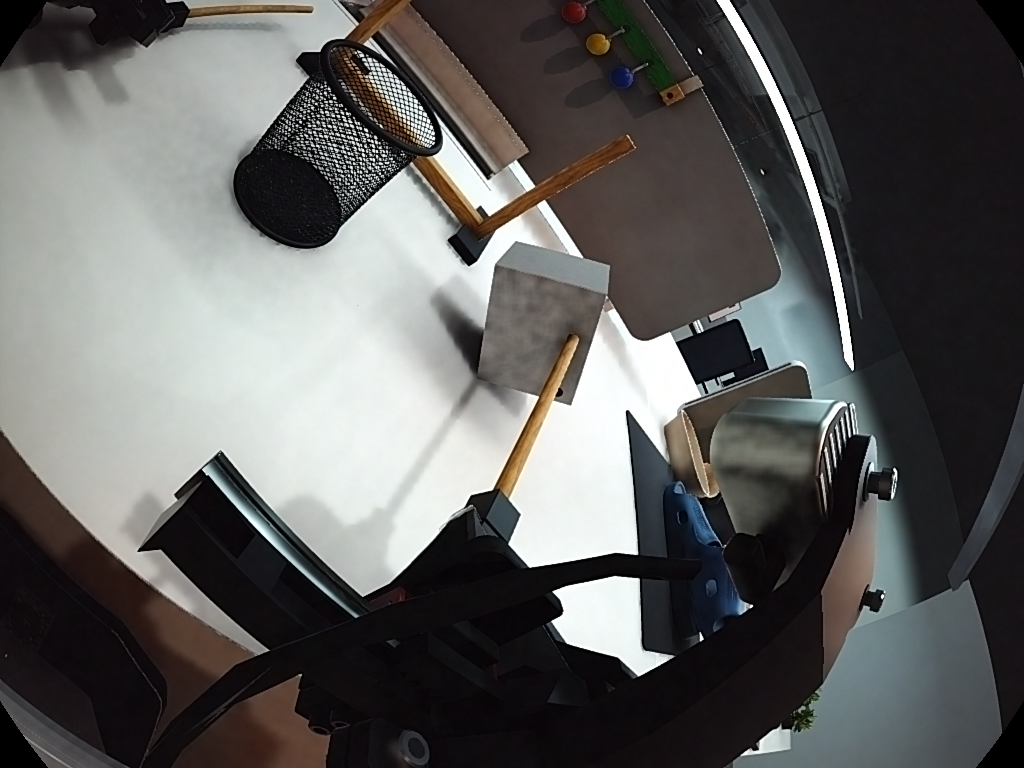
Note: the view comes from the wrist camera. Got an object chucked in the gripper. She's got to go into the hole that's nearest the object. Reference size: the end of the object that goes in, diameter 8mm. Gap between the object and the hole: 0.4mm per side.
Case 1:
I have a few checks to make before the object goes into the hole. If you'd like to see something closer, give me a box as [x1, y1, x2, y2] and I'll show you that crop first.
[520, 280, 620, 380]
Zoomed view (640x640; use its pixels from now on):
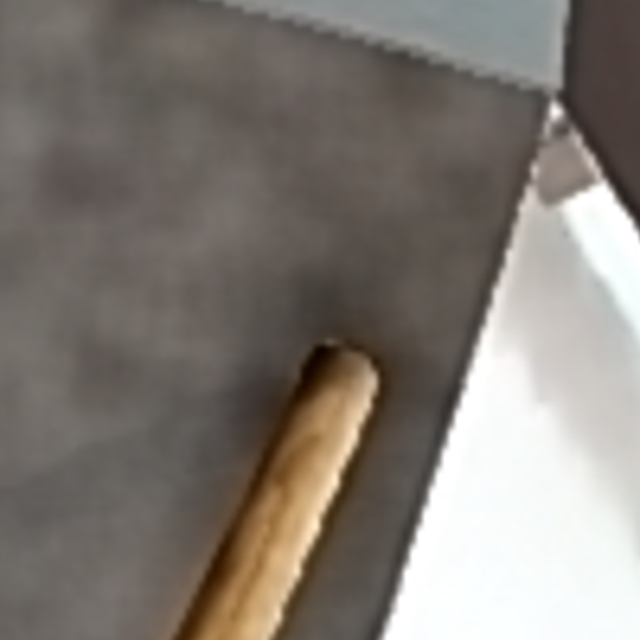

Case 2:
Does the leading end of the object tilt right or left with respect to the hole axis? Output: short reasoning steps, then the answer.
Leading end at (343, 373)
50 mm back along its center line: (238, 603)
If it were straight, that would be at (284, 620)
The difference has a component of 48.5 px left
At about 10.62 px/mm, that's 48.5 / 10.62 = 4.6 mm
Its back end leans asin(4.6 / 50) = 5° that way, so its leading end points right
Final answer: Right
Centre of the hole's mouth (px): (340, 378)
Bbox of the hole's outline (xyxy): [301, 342, 379, 412]
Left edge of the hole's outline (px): (301, 368)
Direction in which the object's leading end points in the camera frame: [0.32, -0.52, 0.79]
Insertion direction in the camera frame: [0.23, -0.56, 0.80]
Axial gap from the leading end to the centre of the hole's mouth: 1.7 mm
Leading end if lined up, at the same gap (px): (338, 385)
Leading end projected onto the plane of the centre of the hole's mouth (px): (345, 365)
